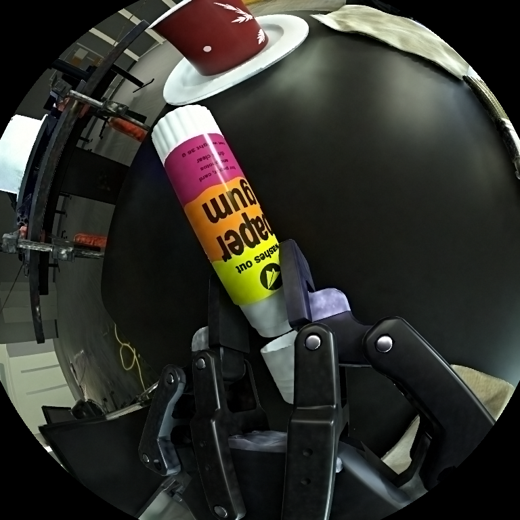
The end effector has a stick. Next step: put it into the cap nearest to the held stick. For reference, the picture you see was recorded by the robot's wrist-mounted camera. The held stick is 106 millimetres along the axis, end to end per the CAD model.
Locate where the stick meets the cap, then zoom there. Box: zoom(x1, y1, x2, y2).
zoom(120, 140, 390, 410)
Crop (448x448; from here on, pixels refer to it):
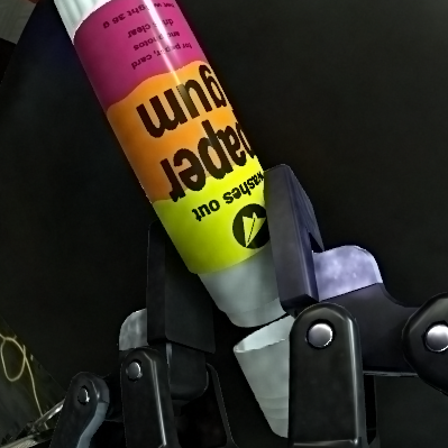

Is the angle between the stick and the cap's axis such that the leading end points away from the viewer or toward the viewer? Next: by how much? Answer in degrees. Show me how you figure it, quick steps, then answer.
If it were straight, the stick would be seen about 84° from end-on
It's seen about 61° from end-on
Its tail end leans 84 - 61 = 23° toward the viewer, so its leading end points away from the viewer
Answer: Away, 23 degrees

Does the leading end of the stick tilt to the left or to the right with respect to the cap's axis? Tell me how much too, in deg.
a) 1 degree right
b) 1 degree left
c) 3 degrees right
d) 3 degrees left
c
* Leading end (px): (267, 300)
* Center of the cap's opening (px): (279, 329)
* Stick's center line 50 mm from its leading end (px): (185, 144)
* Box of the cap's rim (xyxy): [236, 308, 323, 350]
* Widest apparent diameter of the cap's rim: 94 px
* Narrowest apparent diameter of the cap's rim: 19 px
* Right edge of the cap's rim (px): (322, 309)
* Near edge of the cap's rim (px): (284, 338)
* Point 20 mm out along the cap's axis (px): (252, 268)
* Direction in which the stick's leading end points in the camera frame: [0.45, 0.88, 0.18]
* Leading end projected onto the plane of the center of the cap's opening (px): (280, 329)
